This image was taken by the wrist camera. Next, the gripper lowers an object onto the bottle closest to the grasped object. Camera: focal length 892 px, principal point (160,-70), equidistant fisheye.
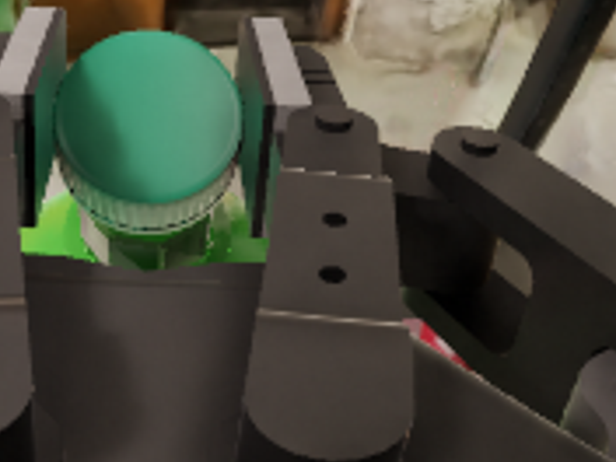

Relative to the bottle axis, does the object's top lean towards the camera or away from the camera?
Towards
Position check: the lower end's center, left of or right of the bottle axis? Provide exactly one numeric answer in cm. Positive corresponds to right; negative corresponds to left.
0.0
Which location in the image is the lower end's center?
(147,147)
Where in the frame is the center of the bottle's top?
(148,189)
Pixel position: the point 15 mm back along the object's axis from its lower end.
(148,115)
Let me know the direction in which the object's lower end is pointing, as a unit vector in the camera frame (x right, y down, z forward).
[-0.03, 0.56, 0.83]
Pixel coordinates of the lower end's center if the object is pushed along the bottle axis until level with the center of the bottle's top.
(146,188)
